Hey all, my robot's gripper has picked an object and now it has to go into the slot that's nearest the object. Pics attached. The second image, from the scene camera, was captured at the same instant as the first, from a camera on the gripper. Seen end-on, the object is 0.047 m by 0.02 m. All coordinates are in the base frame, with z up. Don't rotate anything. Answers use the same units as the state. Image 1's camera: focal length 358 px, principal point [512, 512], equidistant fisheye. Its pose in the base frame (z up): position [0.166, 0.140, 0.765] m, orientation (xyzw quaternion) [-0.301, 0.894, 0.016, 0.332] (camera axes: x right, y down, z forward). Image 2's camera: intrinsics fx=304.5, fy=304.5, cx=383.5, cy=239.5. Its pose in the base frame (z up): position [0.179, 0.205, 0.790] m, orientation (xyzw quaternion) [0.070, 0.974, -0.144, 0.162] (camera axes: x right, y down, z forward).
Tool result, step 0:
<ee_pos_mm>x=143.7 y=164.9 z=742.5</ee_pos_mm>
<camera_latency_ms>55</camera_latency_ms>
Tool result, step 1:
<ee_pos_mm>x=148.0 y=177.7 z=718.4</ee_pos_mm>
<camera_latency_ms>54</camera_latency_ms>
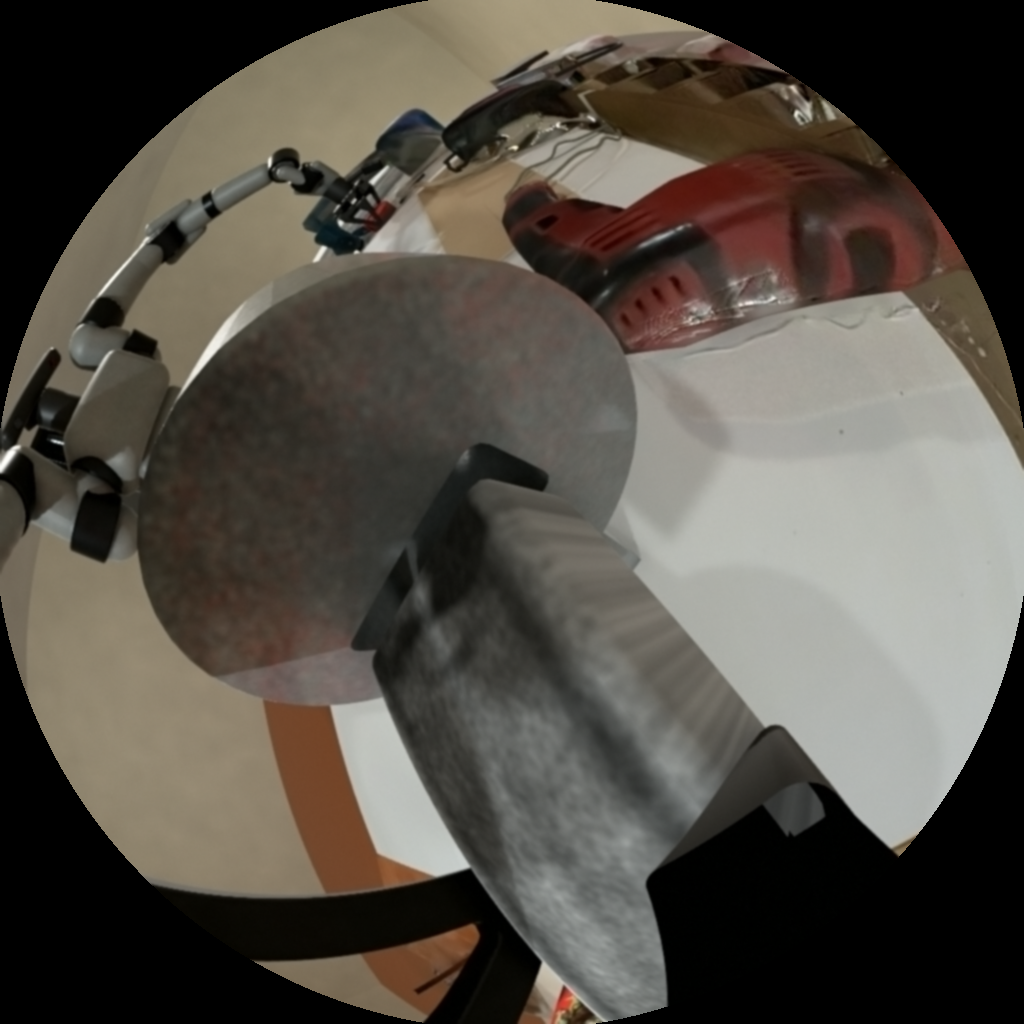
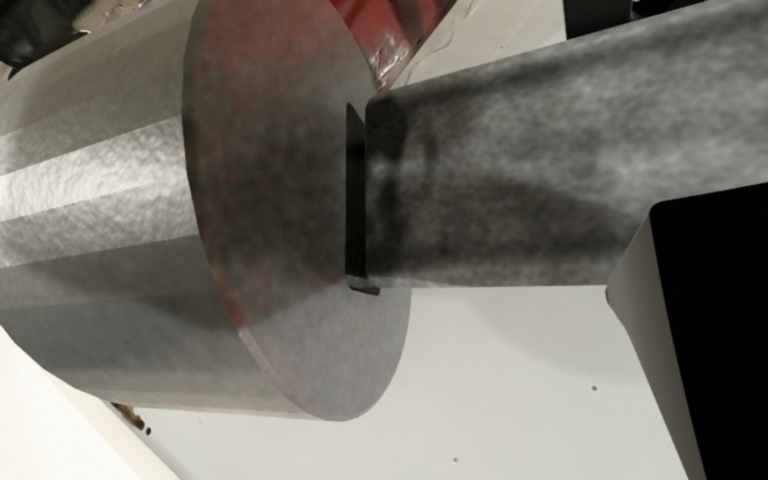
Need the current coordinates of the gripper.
x=148.0 y=177.7 z=718.4

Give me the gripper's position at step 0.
x=143.7 y=164.9 z=742.5

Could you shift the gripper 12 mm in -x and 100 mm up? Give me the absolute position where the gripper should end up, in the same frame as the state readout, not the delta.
x=136.0 y=177.7 z=818.4
